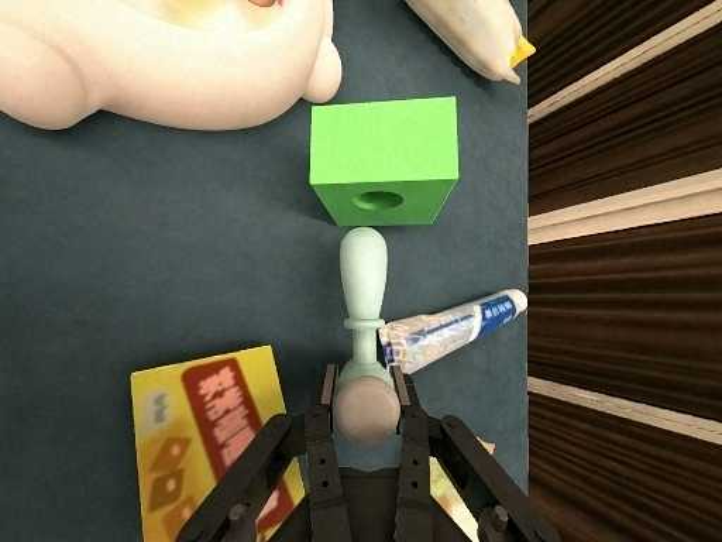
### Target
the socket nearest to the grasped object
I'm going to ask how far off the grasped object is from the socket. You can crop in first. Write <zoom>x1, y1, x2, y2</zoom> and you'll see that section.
<zoom>280, 120, 560, 400</zoom>
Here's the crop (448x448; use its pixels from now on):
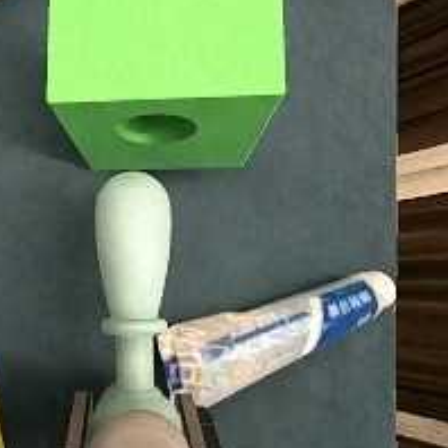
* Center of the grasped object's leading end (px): (132, 172)
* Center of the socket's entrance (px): (156, 130)
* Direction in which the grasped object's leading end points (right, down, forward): [-0.01, -0.99, 0.14]
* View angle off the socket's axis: 69°
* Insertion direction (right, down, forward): [0.01, -0.99, 0.12]
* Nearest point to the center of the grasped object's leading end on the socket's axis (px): (156, 163)
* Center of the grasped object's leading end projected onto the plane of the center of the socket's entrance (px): (132, 141)
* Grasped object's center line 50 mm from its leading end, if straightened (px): (132, 287)
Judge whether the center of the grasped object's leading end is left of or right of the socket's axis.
Left
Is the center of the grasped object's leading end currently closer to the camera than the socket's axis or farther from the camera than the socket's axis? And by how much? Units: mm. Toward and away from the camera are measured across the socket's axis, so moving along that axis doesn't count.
Unclear from this view: somewhere between 6.0 mm farther and 16.0 mm farther. A closer look or another angle would help.
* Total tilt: 2°
